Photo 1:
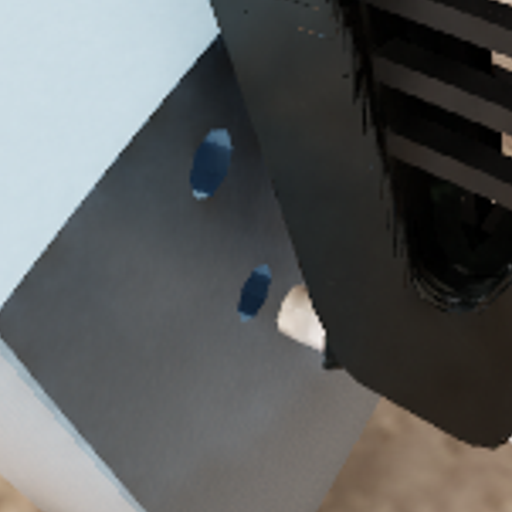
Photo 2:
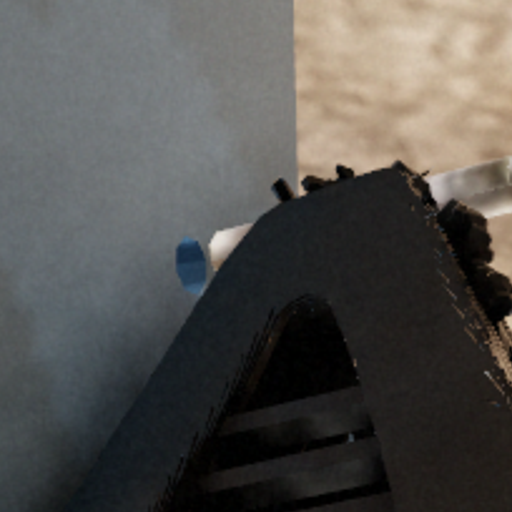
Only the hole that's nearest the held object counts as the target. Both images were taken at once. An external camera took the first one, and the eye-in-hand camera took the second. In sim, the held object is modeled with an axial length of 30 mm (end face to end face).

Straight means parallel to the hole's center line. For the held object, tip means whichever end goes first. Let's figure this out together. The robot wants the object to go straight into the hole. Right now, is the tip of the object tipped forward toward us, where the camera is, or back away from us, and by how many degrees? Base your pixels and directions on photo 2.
Forward toward us, 2 degrees.
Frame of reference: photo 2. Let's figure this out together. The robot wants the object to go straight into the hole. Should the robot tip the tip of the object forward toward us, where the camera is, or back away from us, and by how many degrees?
Back away from us, 2 degrees.
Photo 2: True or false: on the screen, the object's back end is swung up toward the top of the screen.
True
